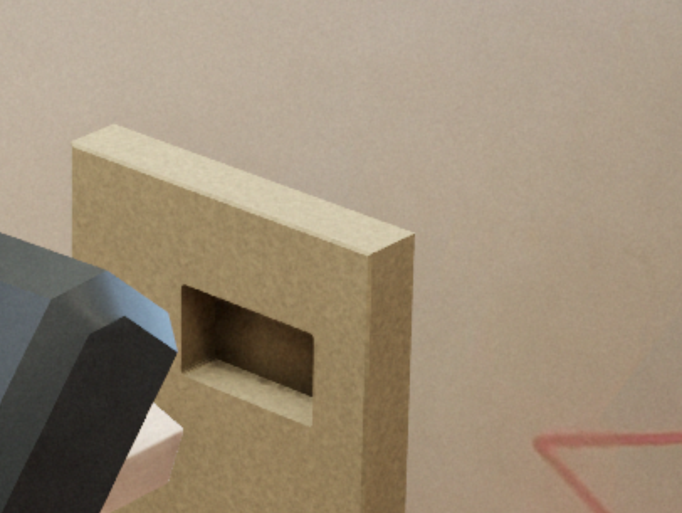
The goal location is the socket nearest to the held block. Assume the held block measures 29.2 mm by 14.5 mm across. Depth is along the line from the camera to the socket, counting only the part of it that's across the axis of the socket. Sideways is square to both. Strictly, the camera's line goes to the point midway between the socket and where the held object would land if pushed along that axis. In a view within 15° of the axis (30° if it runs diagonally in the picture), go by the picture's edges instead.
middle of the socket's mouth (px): (246, 354)
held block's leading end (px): (126, 411)
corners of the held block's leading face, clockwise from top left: (82, 340), (186, 428), (169, 483), (67, 395)
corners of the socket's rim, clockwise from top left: (181, 283), (314, 334), (312, 427), (180, 374)
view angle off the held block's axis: 51°
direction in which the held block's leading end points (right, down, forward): [0.70, -0.29, 0.65]
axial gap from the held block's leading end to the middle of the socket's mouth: 35.1 mm
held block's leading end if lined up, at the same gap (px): (126, 412)

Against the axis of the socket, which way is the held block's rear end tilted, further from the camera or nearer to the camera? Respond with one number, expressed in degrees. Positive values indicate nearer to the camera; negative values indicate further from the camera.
-2

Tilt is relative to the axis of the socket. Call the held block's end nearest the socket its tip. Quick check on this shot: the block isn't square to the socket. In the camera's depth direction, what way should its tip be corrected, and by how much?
Away from the camera, 2°

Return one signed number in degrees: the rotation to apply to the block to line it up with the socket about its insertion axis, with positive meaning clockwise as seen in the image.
-19

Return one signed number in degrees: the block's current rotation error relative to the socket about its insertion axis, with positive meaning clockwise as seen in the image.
19
